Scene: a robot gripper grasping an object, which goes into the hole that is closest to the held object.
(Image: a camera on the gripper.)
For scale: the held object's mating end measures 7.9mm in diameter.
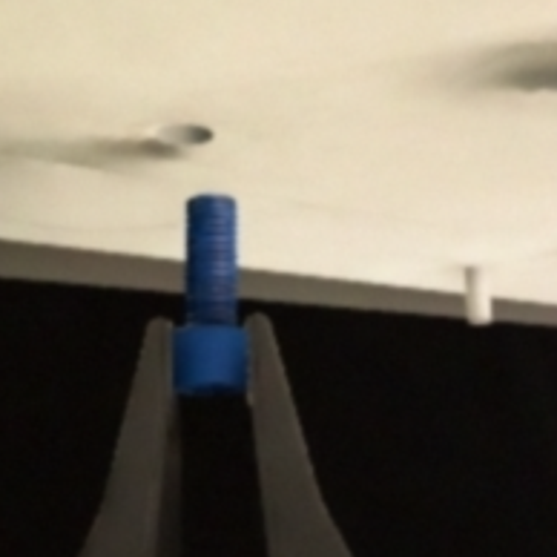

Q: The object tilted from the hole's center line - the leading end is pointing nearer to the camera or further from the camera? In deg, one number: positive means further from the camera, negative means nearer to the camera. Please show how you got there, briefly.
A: If it were straight, the object would be seen about 73° from end-on
It's seen about 70° from end-on
Its back end leans 73 - 70 = 3° nearer to the camera, so its leading end points further from the camera
Answer: +3
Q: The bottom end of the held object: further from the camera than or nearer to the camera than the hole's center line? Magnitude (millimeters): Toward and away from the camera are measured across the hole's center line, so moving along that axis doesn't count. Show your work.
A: Leading end at (211, 202), hole at (184, 135)
Gap along the axis ≈ 10.0 mm
Pushed straight in, it lands at (213, 141)
Its miss has a component of 5.0 px further from the camera
Scale that way ≈ 2.31 px/mm
Offset = 5.0 / 2.31 = 2.2 mm
Answer: 2.2 mm further
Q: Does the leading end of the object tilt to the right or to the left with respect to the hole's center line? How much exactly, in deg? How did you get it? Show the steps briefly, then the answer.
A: Leading end at (211, 202)
20 mm back along its center line: (210, 333)
If it were straight, that would be at (209, 335)
The difference has a component of 1.1 px to the right
At about 6.94 px/mm, that's 1.1 / 6.94 = 0.2 mm
Its back end leans asin(0.2 / 20) = 1° that way, so its leading end points to the left
Answer: 1° left
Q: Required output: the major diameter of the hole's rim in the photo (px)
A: 58
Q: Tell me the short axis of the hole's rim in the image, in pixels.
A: 21
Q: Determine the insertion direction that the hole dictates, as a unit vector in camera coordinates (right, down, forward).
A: [0.00, -0.95, 0.32]
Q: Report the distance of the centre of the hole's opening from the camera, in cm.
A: 13.0 cm
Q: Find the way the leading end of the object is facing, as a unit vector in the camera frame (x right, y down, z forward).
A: [-0.02, -0.93, 0.36]
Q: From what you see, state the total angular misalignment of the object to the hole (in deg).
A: 3
